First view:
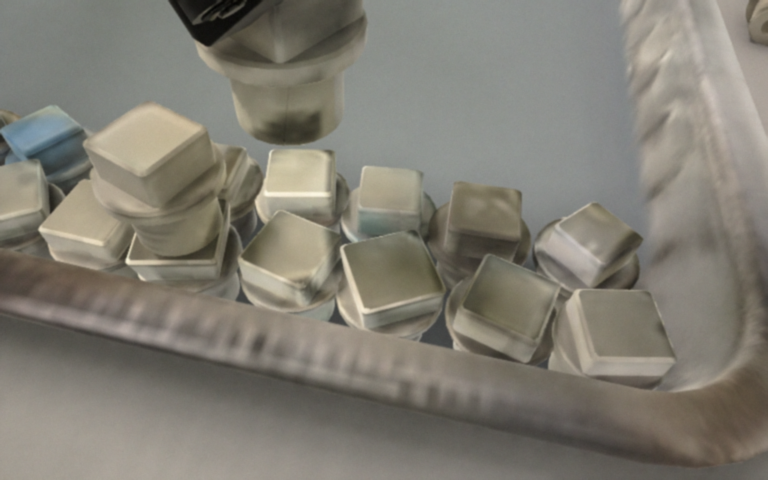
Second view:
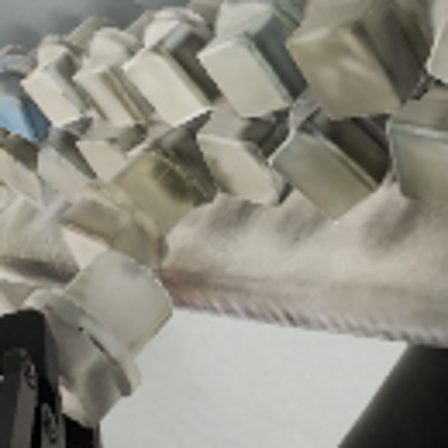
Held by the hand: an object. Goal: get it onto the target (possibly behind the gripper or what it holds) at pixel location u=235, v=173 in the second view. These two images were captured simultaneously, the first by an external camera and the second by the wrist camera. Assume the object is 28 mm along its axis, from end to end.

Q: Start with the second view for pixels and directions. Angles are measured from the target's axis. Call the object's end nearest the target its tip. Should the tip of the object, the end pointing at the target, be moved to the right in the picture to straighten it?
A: Yes
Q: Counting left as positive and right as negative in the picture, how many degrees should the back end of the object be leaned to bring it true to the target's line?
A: 1.8°
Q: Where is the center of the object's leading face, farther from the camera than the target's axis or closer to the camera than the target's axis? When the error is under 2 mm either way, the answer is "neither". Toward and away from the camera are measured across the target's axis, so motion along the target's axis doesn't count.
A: Closer
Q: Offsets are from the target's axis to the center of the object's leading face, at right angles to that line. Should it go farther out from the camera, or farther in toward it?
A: Farther out from the camera, 3.9 mm.
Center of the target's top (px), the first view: (289, 243)
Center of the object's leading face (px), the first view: (291, 114)
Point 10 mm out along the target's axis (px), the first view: (285, 214)
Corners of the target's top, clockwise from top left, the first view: (278, 205), (342, 231), (302, 286), (234, 256)
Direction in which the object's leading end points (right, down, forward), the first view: [-0.05, 0.62, 0.78]
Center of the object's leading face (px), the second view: (136, 282)
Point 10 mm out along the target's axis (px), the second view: (208, 202)
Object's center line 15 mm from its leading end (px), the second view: (89, 336)
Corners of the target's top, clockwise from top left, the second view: (191, 135), (255, 148), (278, 211), (217, 195)
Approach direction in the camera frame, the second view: [0.68, -0.61, 0.40]
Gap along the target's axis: 36.7 mm
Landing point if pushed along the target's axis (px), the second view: (242, 167)
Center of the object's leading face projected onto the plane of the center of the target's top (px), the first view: (306, 240)
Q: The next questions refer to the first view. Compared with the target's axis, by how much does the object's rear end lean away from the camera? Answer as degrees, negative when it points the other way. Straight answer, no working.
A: -1.8
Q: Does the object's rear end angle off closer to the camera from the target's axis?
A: Yes
